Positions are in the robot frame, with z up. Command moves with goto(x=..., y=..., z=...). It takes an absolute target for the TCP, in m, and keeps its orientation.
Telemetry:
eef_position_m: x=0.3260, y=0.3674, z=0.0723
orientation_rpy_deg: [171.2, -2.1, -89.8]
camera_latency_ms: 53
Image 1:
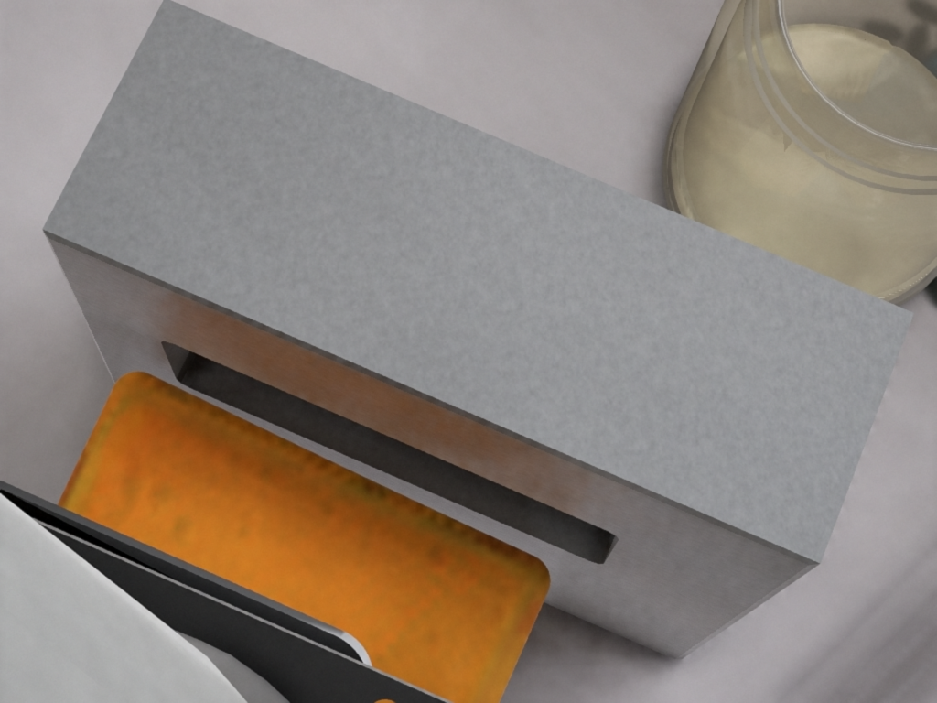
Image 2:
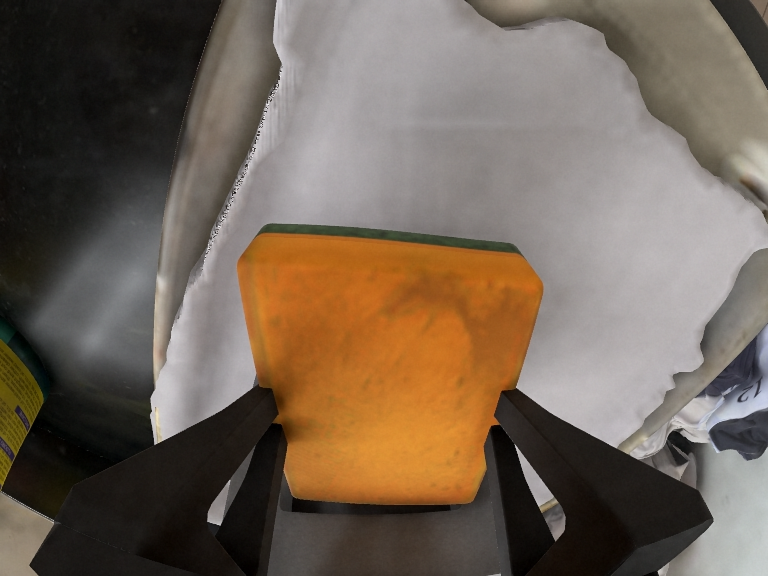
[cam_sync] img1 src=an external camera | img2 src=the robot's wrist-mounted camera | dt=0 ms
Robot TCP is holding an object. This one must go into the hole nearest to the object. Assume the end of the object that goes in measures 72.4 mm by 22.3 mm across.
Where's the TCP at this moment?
x=0.3260, y=0.3674, z=0.0723
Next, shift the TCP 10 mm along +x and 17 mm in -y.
goto(x=0.3360, y=0.3504, z=0.0723)
